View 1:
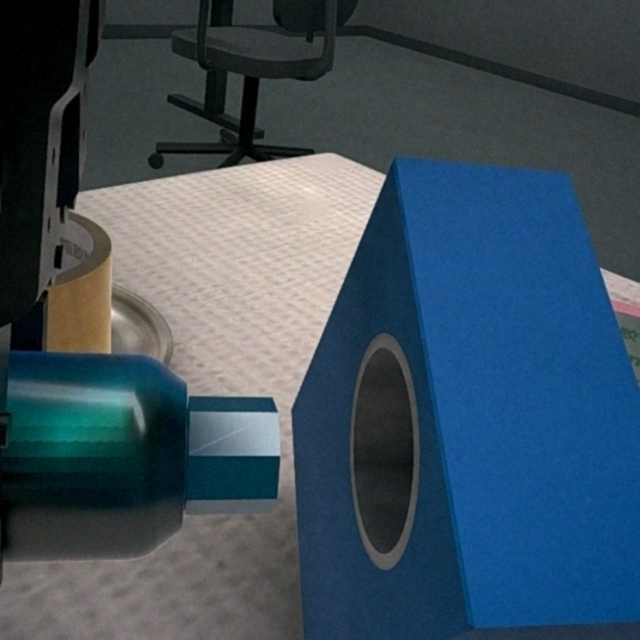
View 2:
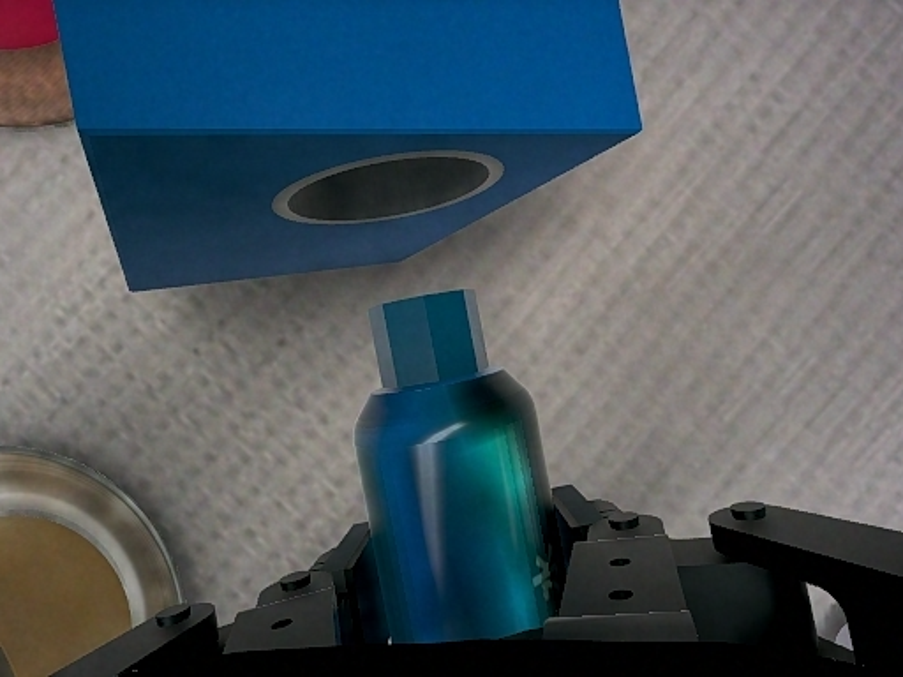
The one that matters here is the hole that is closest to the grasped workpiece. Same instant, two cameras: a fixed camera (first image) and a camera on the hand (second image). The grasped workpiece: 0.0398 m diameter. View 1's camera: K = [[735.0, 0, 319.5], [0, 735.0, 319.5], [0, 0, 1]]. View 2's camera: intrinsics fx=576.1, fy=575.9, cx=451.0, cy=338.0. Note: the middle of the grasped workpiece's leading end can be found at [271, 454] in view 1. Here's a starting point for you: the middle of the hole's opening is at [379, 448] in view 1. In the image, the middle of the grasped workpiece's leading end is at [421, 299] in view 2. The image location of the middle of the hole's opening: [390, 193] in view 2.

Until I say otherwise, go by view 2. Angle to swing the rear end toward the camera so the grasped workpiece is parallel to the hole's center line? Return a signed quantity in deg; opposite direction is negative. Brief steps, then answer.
Leading end at [421, 299]
50 mm back along its center line: [464, 525]
If it were straight, that would be at [463, 526]
The difference has a component of 0.7 px away from the camera
At about 1.51 px/mm, that's 0.7 / 1.51 = 0.5 mm
Its rear end leans asin(0.5 / 50) = 1° that way, so its leading end points toward the camera
Final answer: 1
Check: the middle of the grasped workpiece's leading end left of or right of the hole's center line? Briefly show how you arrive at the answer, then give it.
Leading end at [421, 299], hole at [390, 193]
Gap along the axis ≈ 23.7 mm
Pushed straight in, it lands at [401, 191]
Its miss has a component of 11.2 px right
Scale that way ≈ 4.64 px/mm
Offset = 11.2 / 4.64 = 2.4 mm
Final answer: Right
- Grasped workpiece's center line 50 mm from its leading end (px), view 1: [13, 454]
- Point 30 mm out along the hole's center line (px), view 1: [240, 446]
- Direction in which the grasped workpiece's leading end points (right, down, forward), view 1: [0.98, 0.04, 0.21]
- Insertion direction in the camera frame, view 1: [0.98, 0.05, 0.21]
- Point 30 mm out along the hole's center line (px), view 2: [415, 329]
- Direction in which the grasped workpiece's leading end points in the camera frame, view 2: [-0.18, -0.98, -0.01]
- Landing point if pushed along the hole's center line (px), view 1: [382, 455]
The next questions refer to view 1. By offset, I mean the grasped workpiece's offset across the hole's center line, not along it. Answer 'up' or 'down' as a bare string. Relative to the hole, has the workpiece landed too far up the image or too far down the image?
down
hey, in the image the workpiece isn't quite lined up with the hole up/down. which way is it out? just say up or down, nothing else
down
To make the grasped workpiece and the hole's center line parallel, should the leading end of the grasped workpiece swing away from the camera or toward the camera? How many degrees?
0 deg
